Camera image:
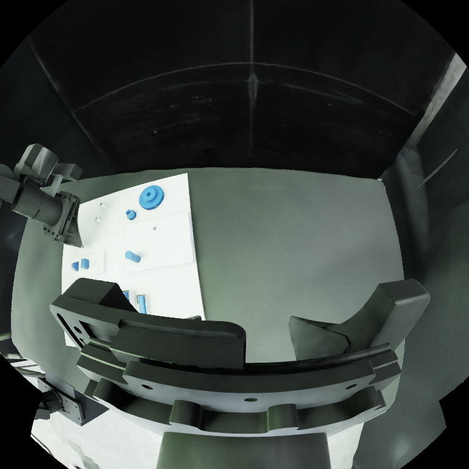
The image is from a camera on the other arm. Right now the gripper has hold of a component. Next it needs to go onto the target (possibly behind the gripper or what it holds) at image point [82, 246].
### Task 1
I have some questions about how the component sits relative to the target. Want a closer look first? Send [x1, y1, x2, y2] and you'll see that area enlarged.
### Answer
[20, 180, 120, 280]
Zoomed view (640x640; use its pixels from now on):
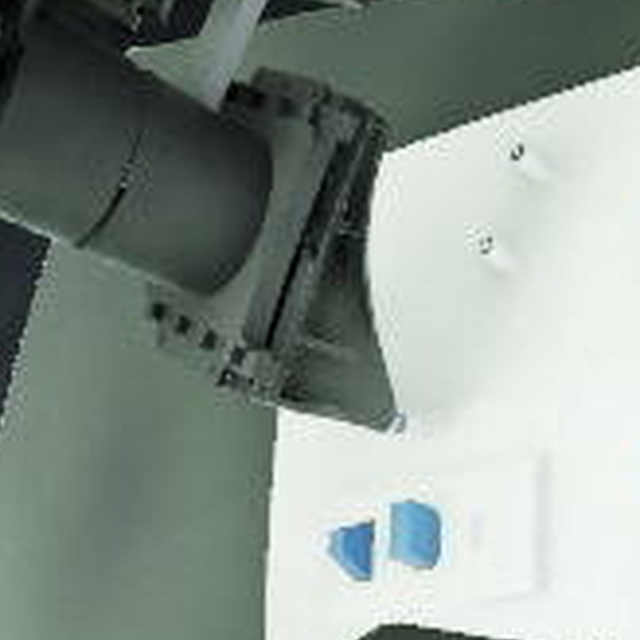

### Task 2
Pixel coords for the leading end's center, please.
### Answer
[384, 417]

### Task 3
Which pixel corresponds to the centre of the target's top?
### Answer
[399, 423]

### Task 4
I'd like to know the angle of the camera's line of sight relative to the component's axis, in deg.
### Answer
50

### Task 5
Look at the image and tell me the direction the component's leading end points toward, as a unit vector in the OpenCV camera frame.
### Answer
[-0.01, 0.50, 0.87]

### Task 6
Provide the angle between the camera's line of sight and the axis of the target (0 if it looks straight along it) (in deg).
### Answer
48

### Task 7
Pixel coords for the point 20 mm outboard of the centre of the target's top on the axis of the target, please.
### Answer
[365, 407]

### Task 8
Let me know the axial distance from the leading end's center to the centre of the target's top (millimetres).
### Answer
6.4

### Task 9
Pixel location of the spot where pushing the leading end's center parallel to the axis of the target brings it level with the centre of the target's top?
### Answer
[394, 422]

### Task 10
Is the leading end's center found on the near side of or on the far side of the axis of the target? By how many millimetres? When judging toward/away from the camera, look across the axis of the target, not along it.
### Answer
Unclear from this view: somewhere between 1.0 mm to the near side and 10.0 mm to the far side. I'd look again from closer, or from another side.

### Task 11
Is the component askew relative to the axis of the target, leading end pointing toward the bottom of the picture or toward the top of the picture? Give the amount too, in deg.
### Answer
Can't tell exactly from this view: probably between 17° up and 17° down. A closer look or another angle would help.

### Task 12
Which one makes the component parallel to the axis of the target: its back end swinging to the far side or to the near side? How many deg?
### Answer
Hard to tell from this view: probably between 17° to the near side and 17° to the far side. I'd look again from closer, or from another side.
